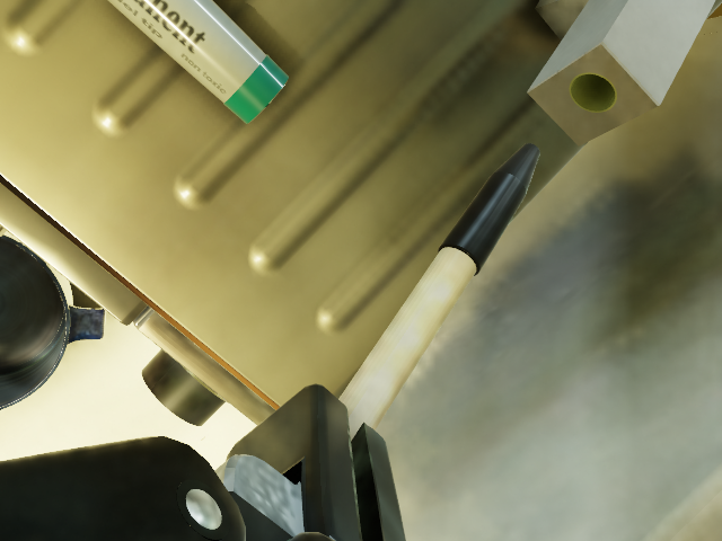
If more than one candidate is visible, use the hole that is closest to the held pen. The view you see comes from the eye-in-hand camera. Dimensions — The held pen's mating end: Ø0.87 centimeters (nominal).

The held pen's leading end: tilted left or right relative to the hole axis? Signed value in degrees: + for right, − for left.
1

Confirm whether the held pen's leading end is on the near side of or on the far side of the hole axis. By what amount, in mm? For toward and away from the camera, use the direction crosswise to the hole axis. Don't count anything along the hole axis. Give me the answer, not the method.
far side, 6.9 mm

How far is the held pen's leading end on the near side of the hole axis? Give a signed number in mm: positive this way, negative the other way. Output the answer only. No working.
-6.9

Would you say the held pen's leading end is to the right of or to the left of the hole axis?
left

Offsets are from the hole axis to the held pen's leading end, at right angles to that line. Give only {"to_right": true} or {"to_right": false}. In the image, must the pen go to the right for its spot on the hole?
{"to_right": true}

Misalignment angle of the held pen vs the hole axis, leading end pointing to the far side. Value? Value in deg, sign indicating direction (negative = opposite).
1

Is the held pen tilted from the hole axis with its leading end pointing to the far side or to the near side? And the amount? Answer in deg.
far side, 1 deg

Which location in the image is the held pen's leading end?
(531, 149)

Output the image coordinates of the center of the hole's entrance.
(592, 93)

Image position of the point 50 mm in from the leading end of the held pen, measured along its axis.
(415, 325)

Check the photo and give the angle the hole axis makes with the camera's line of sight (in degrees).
42 deg

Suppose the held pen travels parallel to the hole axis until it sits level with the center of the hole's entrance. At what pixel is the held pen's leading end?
(561, 103)
